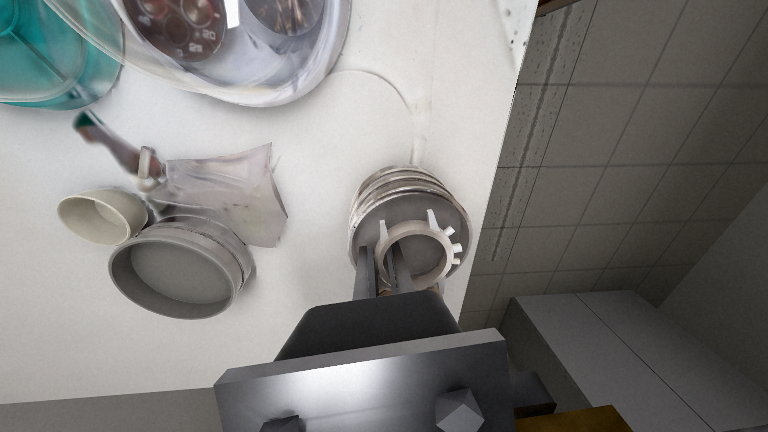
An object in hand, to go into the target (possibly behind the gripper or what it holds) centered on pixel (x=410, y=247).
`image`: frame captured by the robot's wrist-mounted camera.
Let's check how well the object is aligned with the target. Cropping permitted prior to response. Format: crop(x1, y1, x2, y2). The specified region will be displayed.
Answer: crop(290, 110, 520, 340)
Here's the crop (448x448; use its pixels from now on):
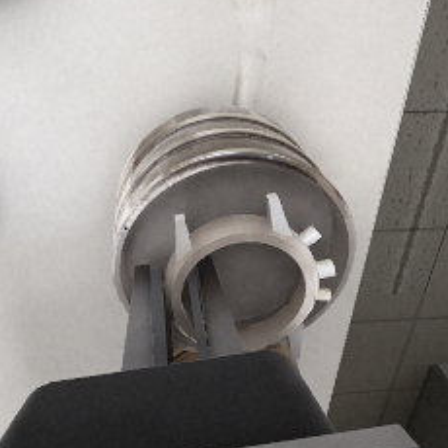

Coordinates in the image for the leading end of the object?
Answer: (237, 276)

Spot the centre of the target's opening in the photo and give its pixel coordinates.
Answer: (235, 268)

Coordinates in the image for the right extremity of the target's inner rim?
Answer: (349, 236)

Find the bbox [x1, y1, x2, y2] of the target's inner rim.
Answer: [119, 163, 348, 349]

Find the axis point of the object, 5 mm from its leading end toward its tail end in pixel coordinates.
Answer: (241, 287)

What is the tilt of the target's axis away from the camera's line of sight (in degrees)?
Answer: 38.7

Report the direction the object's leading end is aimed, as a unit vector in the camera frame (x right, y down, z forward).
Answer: [-0.07, -0.44, 0.90]

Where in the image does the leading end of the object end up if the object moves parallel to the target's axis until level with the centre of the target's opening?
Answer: (235, 269)

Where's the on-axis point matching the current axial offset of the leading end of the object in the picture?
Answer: (237, 274)

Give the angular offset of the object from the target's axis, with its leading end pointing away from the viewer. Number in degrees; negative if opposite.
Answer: 3.3
